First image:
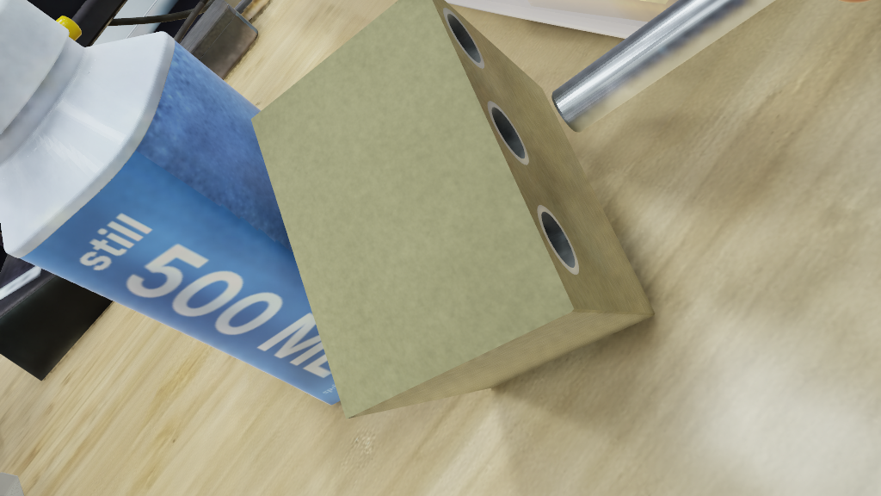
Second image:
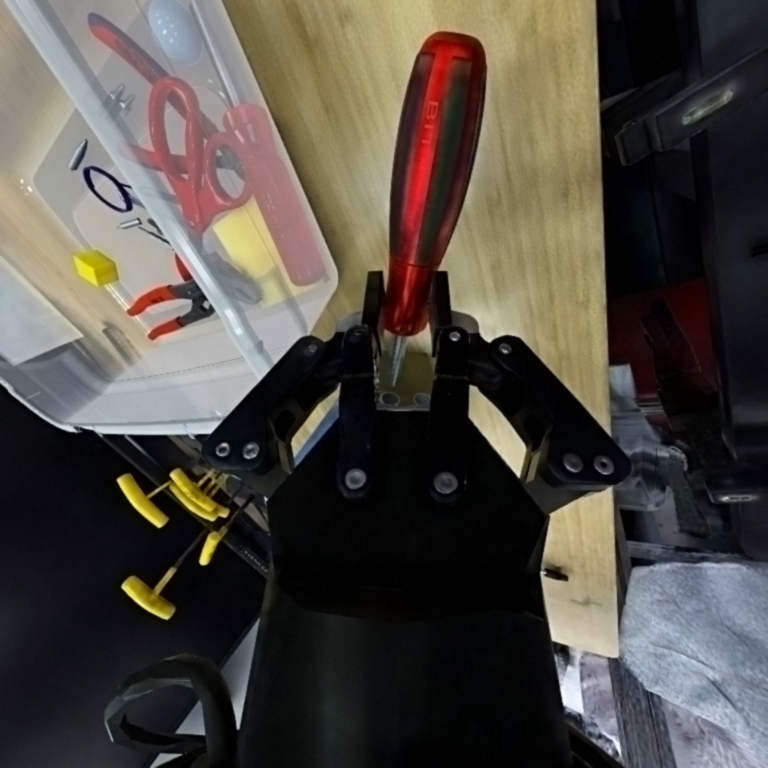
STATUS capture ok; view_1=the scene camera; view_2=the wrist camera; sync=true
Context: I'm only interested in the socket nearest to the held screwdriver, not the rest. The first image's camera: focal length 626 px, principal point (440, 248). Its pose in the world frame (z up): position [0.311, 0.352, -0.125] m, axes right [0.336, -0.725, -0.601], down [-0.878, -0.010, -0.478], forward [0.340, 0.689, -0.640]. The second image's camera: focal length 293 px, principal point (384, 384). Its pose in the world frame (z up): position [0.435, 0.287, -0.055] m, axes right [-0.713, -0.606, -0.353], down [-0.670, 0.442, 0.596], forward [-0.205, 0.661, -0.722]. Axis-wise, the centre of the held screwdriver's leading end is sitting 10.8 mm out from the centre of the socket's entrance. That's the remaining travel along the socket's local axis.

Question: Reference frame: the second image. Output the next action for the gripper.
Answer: Tilt the held screwdriver's back end 4 degrees away from the viewer, pivoting on its leading end. Shift the held screwdriver 1.7 mm to the right and 6.5 mm toward the viewer. Then push it straight in.

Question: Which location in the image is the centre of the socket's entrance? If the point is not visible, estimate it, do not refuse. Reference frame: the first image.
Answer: (508, 132)

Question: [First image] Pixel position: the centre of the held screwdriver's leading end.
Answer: (564, 113)

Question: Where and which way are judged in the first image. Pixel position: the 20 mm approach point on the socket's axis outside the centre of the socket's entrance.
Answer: (594, 78)

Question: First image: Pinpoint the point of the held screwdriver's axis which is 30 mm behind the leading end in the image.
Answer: (698, 19)

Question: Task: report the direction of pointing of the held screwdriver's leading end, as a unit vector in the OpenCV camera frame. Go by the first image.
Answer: [-0.74, 0.49, 0.45]

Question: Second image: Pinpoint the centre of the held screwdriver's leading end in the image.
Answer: (391, 381)

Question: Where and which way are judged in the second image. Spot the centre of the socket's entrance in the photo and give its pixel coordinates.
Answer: (390, 399)

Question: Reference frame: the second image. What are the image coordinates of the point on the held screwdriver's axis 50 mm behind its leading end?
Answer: (402, 324)

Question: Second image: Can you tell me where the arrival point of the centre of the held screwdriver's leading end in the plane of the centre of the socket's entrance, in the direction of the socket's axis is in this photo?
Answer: (389, 392)

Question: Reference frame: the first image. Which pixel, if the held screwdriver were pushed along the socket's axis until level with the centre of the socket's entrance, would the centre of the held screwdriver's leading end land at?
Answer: (521, 140)

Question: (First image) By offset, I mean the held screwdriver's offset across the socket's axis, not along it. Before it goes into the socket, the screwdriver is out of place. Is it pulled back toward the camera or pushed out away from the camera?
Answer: Pushed out

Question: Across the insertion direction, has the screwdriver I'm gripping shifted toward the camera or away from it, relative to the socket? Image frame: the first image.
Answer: It has shifted away from the camera.

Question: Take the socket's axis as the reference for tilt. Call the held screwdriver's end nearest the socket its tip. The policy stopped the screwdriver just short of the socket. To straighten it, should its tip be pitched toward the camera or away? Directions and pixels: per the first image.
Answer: Its tip should be pitched toward the camera.

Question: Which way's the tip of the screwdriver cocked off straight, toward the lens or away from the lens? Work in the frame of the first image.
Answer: Away
